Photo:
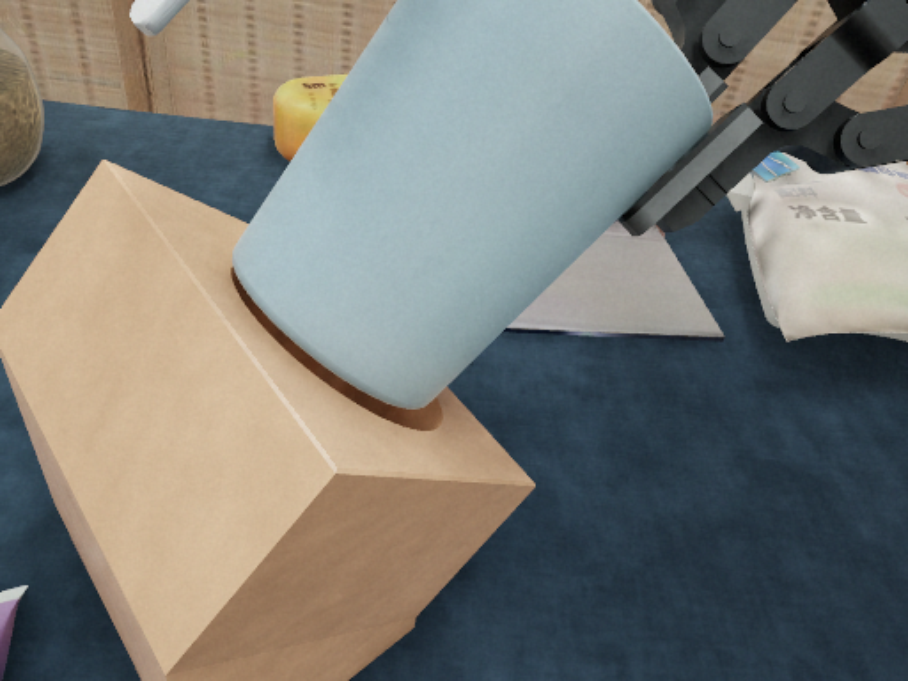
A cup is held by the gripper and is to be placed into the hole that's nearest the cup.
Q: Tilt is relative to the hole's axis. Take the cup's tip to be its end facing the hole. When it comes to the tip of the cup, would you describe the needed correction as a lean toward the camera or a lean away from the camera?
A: Away

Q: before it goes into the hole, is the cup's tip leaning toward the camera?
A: yes

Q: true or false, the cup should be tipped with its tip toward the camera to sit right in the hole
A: false

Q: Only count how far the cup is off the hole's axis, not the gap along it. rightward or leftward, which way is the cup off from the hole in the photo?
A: leftward

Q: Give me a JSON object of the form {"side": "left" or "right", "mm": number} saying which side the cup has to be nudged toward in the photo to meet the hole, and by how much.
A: {"side": "right", "mm": 4.3}

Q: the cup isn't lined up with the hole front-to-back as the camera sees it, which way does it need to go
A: back, away from the camera

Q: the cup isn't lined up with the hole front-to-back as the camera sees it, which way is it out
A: forward, toward the camera

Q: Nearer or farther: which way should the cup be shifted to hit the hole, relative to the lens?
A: Farther
